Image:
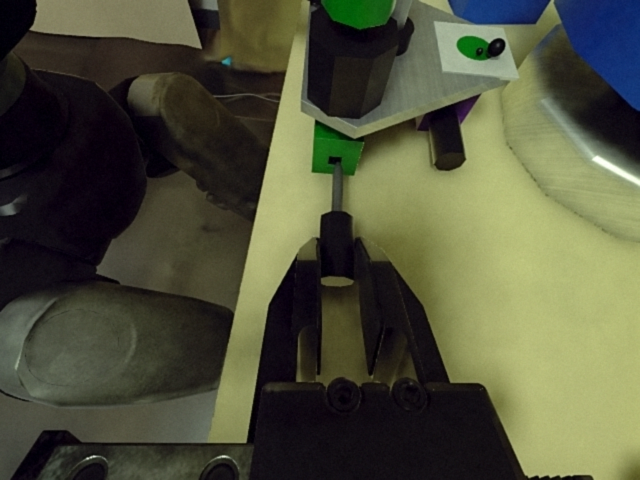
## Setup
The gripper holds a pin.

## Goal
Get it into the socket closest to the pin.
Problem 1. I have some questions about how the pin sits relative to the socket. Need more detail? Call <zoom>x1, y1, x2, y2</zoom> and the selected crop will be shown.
<zoom>290, 140, 390, 240</zoom>
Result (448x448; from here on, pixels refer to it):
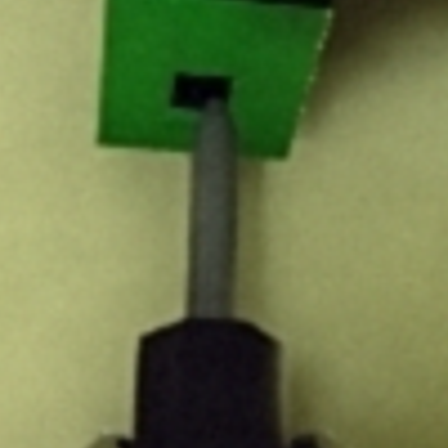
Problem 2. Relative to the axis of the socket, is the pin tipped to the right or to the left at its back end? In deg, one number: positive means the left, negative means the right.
-1
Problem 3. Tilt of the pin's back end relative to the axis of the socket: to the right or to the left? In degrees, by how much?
1° right
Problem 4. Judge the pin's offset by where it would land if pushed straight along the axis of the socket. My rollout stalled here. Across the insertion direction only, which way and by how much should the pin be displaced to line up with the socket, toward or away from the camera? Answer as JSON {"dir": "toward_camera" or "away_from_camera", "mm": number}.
{"dir": "away_from_camera", "mm": 2.6}
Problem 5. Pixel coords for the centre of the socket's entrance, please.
(202, 97)
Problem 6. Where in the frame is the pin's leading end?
(216, 102)
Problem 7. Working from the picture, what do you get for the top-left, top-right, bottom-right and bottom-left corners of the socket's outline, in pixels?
(175, 75), (233, 79), (227, 117), (171, 113)
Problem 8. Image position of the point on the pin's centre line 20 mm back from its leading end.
(212, 268)
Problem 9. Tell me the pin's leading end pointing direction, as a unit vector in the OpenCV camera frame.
[0.05, -0.92, 0.40]
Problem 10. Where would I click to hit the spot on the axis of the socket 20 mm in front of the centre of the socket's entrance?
(195, 257)
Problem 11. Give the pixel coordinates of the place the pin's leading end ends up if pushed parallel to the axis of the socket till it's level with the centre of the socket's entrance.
(217, 81)
